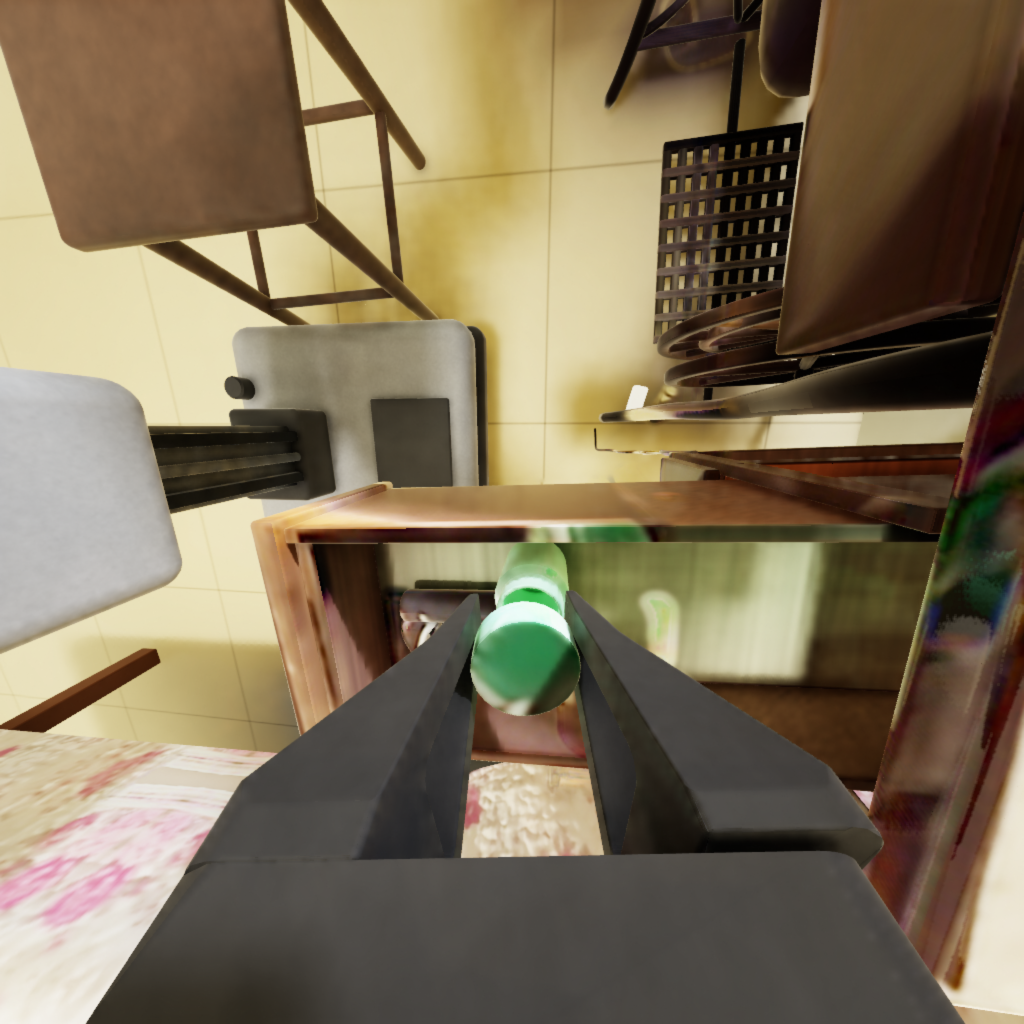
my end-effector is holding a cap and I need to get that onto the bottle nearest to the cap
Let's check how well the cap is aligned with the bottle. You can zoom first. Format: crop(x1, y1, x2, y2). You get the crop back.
crop(420, 550, 620, 750)
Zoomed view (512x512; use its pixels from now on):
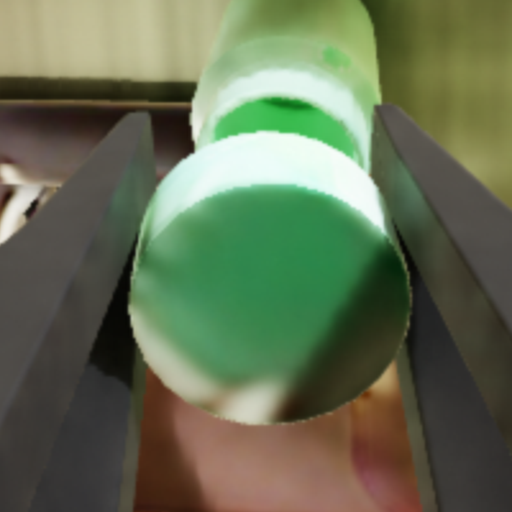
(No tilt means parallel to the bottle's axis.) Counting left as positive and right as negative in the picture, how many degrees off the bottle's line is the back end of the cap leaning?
-7°
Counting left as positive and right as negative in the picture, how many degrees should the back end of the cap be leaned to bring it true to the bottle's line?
7°
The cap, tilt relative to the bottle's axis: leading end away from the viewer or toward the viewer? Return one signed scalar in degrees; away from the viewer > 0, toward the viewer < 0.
+2
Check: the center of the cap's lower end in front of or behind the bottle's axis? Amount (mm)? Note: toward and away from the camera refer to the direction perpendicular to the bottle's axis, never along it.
3.3 mm in front
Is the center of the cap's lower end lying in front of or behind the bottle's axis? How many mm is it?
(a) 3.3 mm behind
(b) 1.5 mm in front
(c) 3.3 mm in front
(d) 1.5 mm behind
c
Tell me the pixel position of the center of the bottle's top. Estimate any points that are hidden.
[280, 170]
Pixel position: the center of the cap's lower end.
[266, 245]
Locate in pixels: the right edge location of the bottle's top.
[369, 184]
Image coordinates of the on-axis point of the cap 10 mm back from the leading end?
[270, 304]
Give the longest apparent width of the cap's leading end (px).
253
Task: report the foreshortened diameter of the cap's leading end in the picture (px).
222
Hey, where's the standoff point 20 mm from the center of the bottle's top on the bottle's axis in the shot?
[268, 262]
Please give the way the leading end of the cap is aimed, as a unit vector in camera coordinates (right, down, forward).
[0.00, -0.23, 0.97]
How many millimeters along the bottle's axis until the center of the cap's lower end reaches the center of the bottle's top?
21.4 mm
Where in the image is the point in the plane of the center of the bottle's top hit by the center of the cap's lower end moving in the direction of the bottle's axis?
[279, 149]
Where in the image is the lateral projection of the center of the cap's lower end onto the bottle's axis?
[267, 269]
